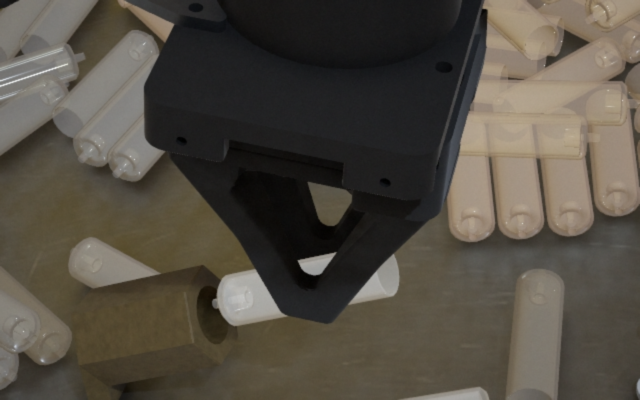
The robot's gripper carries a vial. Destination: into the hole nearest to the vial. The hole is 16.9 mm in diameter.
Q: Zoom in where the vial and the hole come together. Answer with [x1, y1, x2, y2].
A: [130, 210, 300, 380]
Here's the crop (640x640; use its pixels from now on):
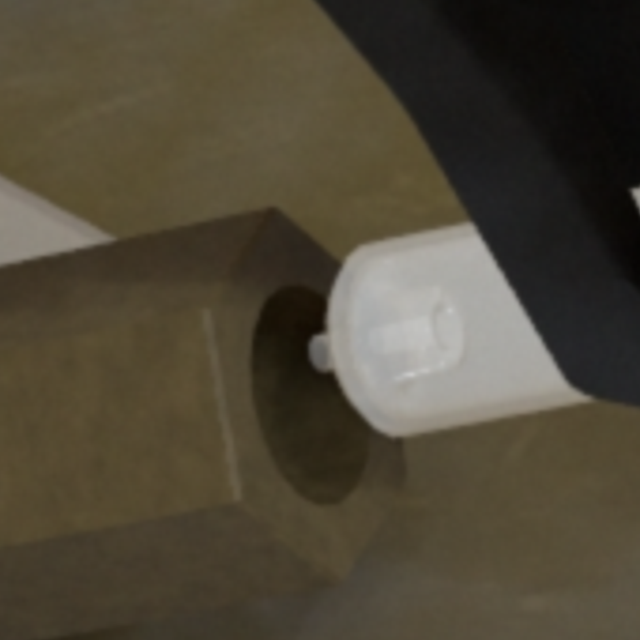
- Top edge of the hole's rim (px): (289, 283)
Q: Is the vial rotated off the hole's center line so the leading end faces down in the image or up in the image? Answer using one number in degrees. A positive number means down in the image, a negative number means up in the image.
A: 0
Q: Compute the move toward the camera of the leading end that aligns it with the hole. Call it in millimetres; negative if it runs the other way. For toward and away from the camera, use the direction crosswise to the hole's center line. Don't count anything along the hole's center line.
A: -6.1
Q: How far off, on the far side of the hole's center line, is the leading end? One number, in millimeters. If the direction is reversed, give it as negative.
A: -6.1
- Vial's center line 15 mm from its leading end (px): (493, 318)
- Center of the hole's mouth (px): (311, 394)
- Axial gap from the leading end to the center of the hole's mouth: 4.9 mm
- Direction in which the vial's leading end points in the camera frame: [-0.87, 0.19, 0.45]
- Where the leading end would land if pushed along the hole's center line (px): (262, 364)
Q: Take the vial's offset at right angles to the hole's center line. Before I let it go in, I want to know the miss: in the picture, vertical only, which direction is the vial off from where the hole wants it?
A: Up
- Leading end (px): (319, 353)
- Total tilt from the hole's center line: 0 degrees
